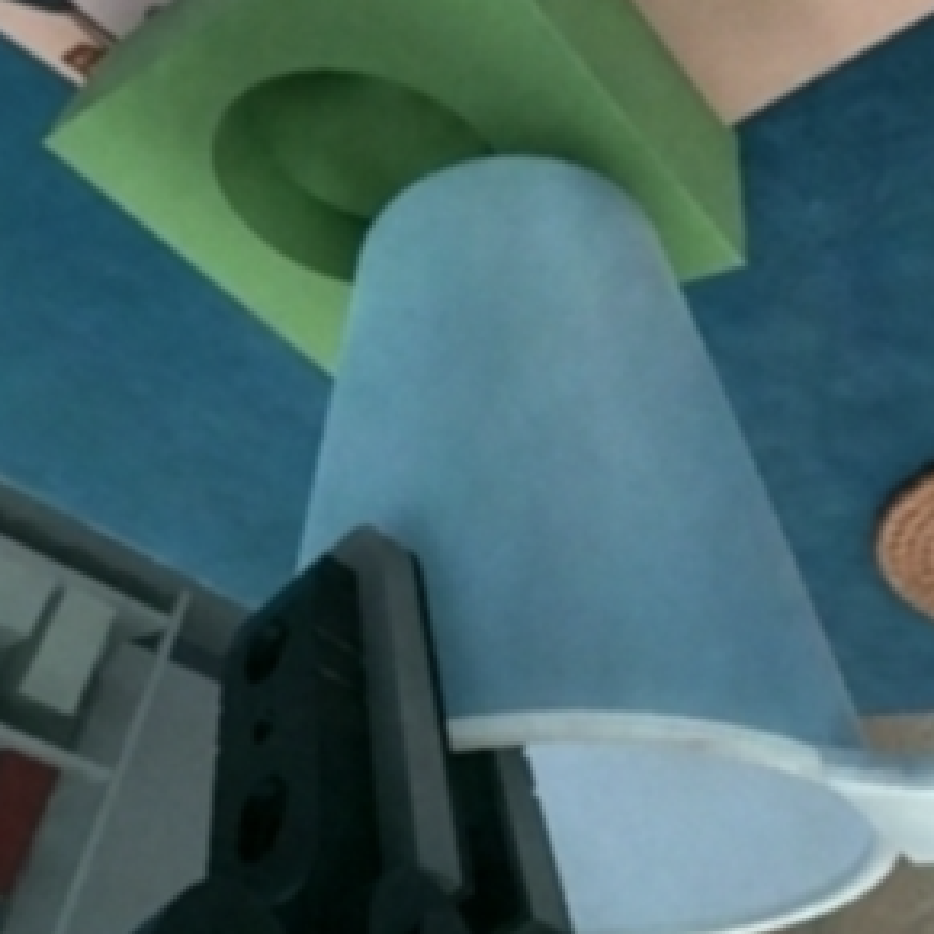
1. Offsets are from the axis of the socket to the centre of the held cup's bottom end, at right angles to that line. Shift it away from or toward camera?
Toward
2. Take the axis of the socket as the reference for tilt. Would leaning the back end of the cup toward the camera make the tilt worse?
Yes
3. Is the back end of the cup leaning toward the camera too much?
Yes
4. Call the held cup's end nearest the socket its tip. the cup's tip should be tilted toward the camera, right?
yes
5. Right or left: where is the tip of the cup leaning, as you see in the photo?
left
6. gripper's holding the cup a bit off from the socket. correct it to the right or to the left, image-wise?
to the left
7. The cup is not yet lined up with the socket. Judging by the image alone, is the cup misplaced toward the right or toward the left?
Toward the right
